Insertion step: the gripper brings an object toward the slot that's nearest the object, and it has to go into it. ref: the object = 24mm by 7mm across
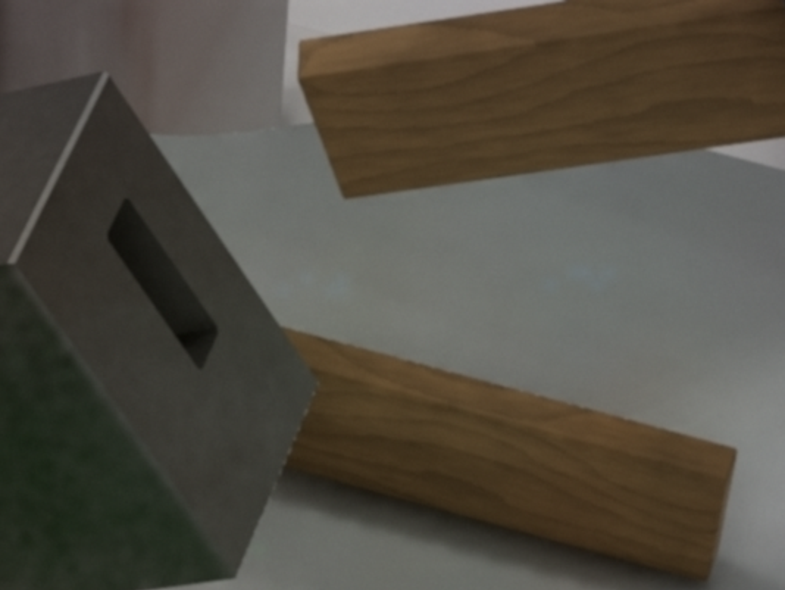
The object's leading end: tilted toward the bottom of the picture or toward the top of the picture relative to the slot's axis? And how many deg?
2.9° up
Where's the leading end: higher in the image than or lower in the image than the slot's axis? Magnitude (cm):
1.65 cm higher
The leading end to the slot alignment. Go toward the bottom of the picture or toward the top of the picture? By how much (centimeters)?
1.65 cm down
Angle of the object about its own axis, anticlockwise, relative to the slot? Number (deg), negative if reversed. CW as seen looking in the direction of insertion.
10.3
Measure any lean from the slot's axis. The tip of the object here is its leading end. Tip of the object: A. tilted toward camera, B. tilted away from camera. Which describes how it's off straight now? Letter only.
A
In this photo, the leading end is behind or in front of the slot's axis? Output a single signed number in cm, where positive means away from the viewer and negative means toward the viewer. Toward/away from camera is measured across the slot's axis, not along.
-0.27
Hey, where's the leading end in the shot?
(320, 121)
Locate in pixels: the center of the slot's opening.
(163, 284)
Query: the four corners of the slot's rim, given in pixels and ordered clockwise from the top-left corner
(125, 194), (219, 330), (200, 372), (105, 236)
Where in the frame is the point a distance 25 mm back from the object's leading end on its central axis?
(516, 92)
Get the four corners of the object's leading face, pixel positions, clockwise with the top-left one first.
(297, 37), (344, 160), (342, 203), (295, 79)
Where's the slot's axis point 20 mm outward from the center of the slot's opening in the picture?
(291, 260)
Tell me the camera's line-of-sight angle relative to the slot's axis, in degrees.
55.3
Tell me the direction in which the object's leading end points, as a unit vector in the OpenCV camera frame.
[-0.97, 0.13, 0.22]
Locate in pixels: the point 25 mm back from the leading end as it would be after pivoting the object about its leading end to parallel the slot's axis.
(490, 86)
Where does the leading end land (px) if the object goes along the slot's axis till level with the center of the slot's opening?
(126, 160)
